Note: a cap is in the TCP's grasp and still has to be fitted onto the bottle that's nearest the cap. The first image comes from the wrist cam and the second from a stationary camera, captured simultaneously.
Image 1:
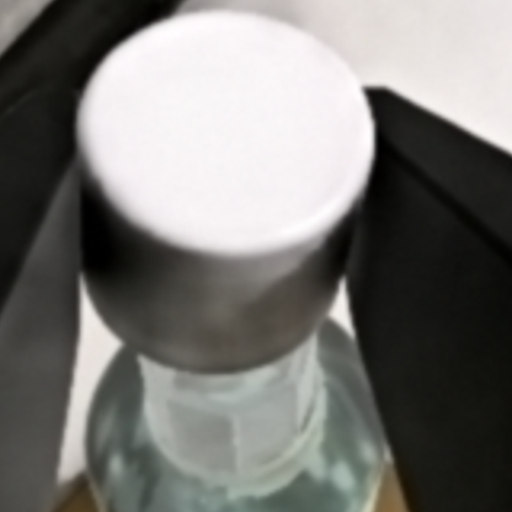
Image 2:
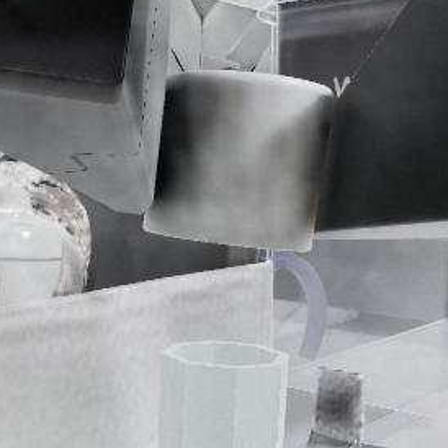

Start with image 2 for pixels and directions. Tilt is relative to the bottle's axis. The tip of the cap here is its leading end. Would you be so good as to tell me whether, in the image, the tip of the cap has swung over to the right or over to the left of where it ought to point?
It has swung 6° over to the left.
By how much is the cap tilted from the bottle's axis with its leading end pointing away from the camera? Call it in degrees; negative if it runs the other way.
-2
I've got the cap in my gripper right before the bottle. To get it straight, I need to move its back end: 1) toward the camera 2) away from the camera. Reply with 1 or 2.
1
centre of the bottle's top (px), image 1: (226,334)
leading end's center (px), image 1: (211,258)
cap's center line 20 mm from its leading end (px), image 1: (226,127)
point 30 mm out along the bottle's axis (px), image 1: (213,175)
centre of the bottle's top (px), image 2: (225,353)
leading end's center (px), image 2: (225,240)
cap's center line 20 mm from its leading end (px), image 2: (247,92)
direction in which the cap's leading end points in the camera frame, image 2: [-0.12, 0.98, 0.17]
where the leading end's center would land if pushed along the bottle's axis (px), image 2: (219,353)
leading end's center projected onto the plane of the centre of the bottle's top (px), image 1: (219,334)
